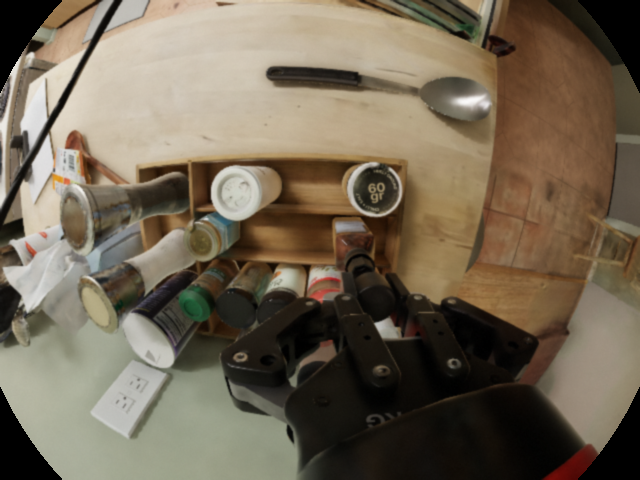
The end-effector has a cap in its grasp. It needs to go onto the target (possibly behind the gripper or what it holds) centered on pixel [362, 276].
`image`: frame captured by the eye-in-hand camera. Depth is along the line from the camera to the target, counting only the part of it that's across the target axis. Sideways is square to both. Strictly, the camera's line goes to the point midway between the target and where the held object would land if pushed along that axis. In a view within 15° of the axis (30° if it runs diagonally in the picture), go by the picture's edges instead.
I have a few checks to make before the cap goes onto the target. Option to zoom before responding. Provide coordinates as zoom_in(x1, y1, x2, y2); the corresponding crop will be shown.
zoom_in(320, 230, 420, 330)
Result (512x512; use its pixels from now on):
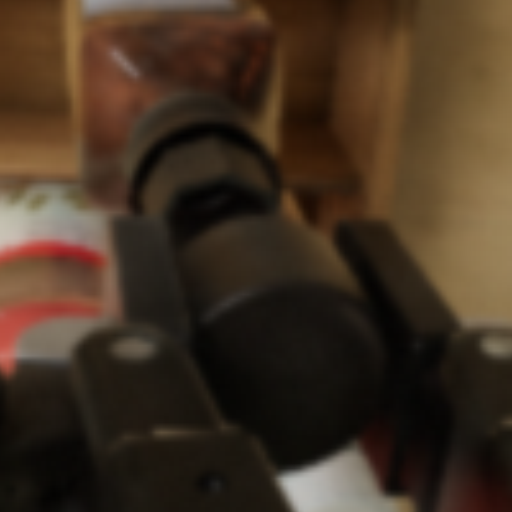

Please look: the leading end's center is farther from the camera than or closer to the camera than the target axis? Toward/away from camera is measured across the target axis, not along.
Closer

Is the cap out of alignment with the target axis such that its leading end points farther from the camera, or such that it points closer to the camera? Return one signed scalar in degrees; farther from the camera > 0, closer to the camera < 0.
+0.4

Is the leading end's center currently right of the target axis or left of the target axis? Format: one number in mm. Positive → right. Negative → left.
+1.6

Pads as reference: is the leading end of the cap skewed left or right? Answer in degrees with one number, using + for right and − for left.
-0.3
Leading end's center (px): [253, 306]
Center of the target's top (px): [218, 237]
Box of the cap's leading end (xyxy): [155, 214, 350, 390]
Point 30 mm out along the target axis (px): [250, 333]
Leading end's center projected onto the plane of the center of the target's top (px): [220, 213]
